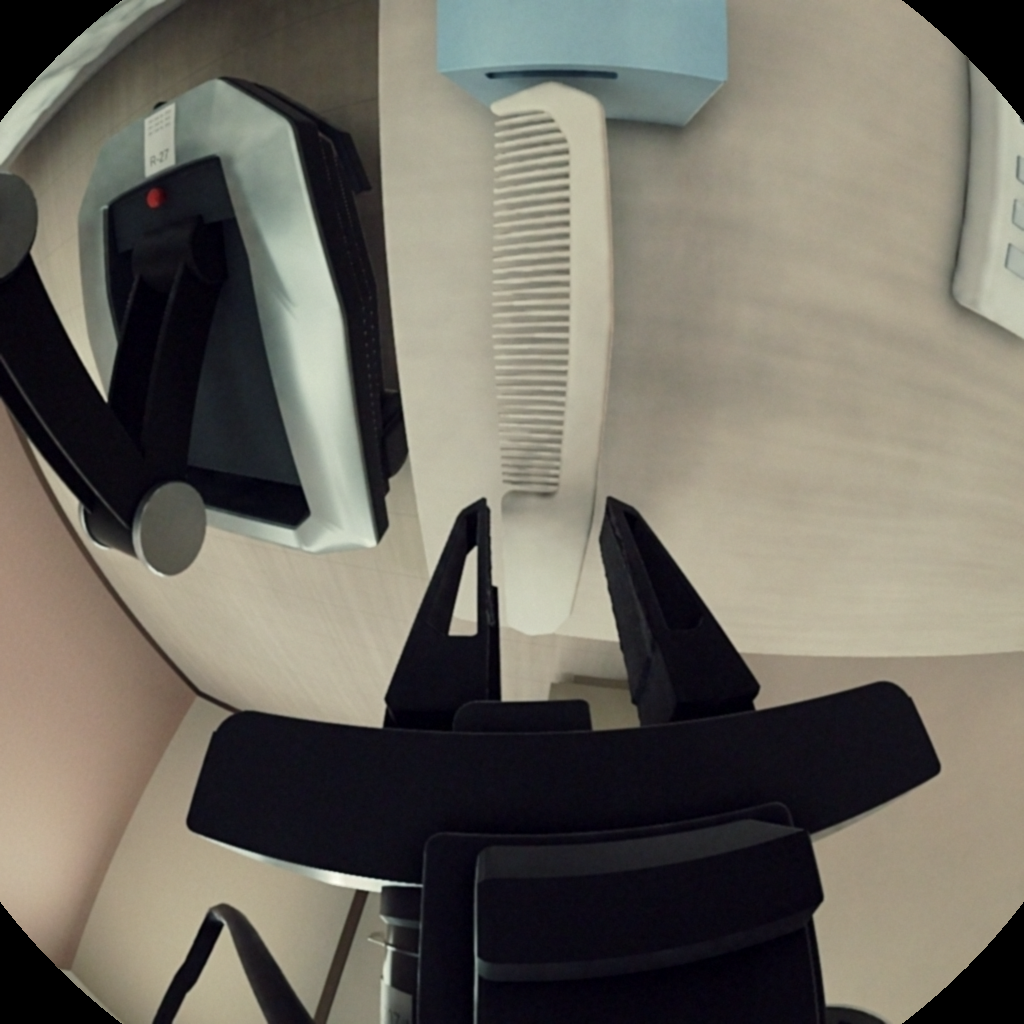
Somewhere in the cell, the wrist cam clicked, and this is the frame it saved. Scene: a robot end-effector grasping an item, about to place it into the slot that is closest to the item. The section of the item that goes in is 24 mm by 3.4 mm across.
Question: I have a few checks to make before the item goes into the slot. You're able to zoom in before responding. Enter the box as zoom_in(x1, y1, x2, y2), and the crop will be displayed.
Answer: zoom_in(340, 0, 820, 480)
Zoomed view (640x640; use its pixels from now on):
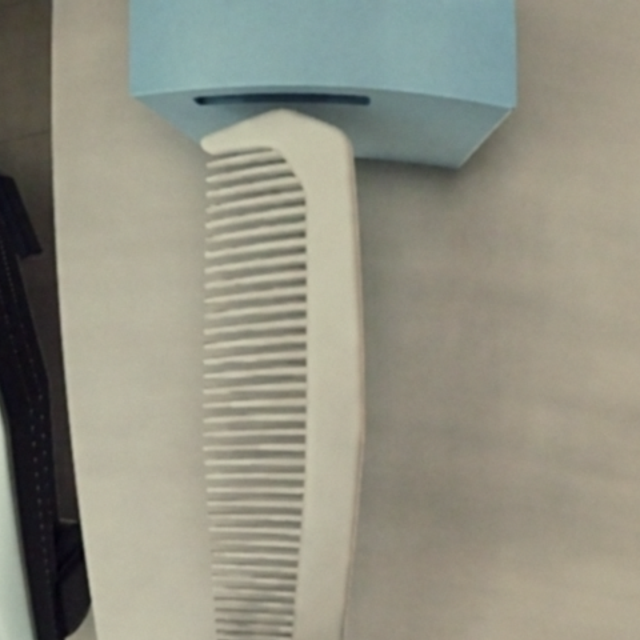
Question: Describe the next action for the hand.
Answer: Twist the item 8° clockwise, as seen from its tail end. Then push it straight in.
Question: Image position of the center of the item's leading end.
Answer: (280, 110)
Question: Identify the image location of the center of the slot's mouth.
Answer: (281, 97)
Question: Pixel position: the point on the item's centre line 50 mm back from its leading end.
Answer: (275, 410)
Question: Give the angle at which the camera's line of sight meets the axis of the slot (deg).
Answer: 72°
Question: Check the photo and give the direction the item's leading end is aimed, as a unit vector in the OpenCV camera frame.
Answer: [0.00, -0.77, -0.63]
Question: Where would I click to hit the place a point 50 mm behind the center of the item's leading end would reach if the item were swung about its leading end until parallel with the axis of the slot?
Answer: (275, 410)
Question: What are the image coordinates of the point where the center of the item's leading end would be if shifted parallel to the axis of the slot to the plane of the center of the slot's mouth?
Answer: (280, 97)
